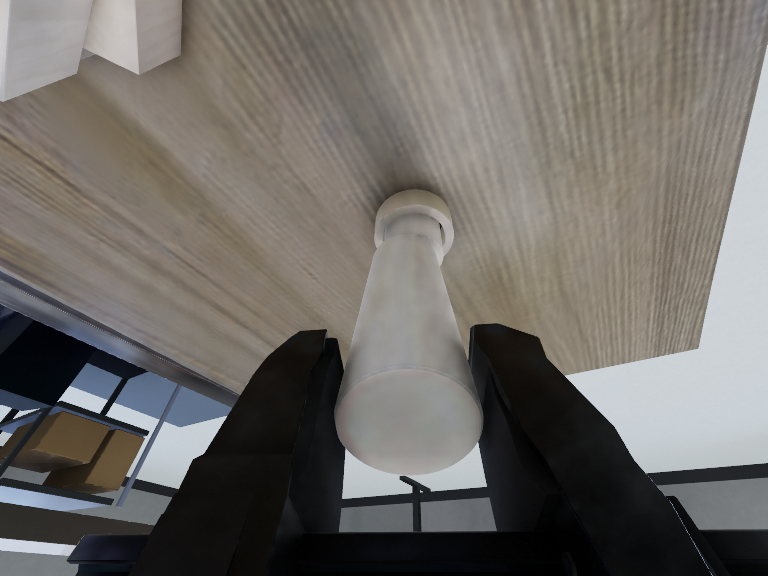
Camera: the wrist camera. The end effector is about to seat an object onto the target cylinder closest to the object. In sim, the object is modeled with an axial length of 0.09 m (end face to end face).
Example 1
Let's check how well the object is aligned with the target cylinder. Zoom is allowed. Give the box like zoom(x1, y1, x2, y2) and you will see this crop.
zoom(210, 120, 640, 550)
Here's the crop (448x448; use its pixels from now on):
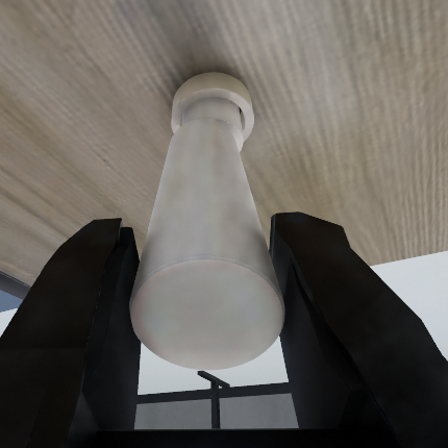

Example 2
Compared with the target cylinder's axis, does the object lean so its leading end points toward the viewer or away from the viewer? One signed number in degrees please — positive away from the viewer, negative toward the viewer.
+22.0

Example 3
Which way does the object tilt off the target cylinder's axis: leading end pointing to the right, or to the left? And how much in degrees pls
0.7 degrees left

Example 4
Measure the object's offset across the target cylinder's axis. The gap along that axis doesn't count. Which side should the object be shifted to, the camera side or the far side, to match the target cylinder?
The far side, 4.6 mm.

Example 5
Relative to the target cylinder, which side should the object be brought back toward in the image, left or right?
Right

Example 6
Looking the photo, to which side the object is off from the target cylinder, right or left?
Left

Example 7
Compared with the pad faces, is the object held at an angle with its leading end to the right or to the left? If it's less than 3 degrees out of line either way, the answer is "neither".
neither
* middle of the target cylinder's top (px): [212, 144]
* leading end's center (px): [202, 152]
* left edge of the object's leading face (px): [168, 153]
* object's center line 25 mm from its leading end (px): [203, 176]
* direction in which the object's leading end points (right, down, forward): [0.05, -0.42, 0.91]
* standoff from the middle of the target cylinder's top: 9.7 mm
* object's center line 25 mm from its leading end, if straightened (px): [203, 196]
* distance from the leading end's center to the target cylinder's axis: 6.2 mm
